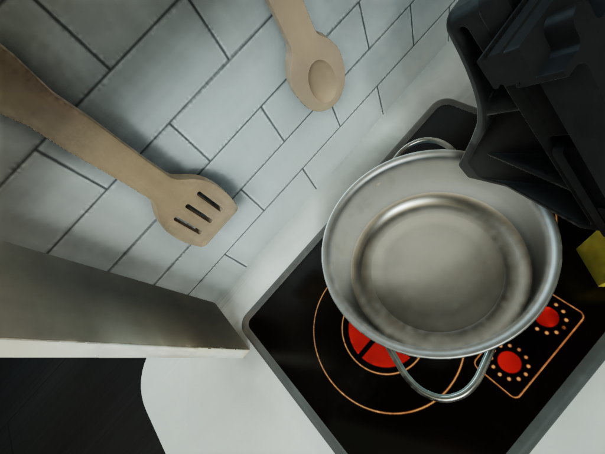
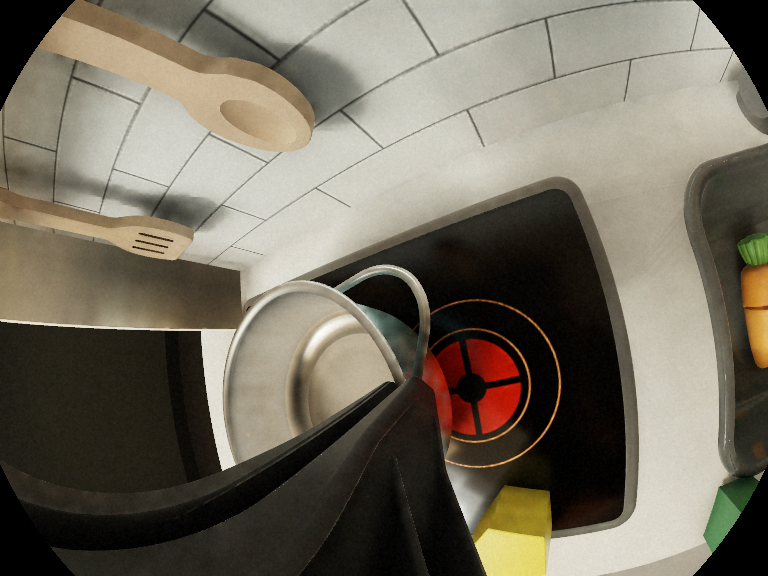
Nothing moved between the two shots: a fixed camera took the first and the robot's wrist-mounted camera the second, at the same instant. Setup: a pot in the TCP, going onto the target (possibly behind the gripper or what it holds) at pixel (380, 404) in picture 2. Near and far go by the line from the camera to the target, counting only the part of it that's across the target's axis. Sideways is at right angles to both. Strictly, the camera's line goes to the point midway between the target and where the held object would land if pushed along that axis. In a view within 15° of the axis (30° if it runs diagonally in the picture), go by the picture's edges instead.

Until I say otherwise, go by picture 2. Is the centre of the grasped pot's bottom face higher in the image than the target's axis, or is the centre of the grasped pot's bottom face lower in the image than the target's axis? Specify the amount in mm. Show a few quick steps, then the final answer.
Leading end at (360, 408), target at (380, 404)
Gap along the axis ≈ 17.3 mm
Pushed straight on, it lands at (377, 402)
Its miss has a component of 3.0 px toward the top of the picture
Scale that way ≈ 1.64 px/mm
Offset = 3.0 / 1.64 = 1.8 mm
Final answer: 1.8 mm higher
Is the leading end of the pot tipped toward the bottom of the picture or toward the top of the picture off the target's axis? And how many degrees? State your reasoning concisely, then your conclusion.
Leading end at (360, 408)
50 mm back along its center line: (289, 423)
If it were straight, that would be at (292, 430)
The difference has a component of 8.3 px toward the top of the picture
At about 2.32 px/mm, that's 8.3 / 2.32 = 3.6 mm
Its back end leans asin(3.6 / 50) = 4° that way, so its leading end points toward the bottom of the picture
Final answer: 4° down
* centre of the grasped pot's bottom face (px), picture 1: (431, 268)
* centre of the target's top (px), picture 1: (435, 274)
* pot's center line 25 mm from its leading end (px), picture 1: (428, 256)
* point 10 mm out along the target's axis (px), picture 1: (435, 270)
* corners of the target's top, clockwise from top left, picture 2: (245, 307), (564, 183), (623, 518), (277, 498)
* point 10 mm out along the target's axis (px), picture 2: (371, 407)
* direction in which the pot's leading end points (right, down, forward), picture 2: [0.54, 0.18, 0.82]
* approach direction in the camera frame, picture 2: [0.52, 0.12, 0.85]
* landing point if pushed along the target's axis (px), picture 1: (432, 275)
